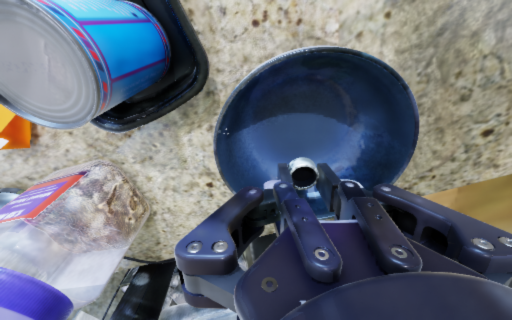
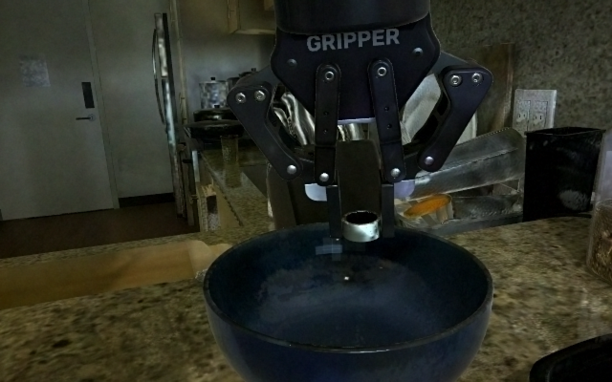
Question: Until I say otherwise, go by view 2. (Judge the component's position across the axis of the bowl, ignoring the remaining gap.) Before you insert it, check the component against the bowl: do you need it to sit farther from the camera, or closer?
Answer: Farther
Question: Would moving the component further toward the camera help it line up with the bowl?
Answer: No
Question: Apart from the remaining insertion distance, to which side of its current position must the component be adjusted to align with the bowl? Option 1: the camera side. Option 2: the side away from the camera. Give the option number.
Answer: 2
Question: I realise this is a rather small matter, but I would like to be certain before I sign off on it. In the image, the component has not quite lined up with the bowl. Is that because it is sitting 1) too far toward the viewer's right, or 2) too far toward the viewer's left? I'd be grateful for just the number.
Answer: 1
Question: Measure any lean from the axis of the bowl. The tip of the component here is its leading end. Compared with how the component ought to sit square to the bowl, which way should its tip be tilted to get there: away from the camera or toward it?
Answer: Toward it
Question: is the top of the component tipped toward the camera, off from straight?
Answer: yes
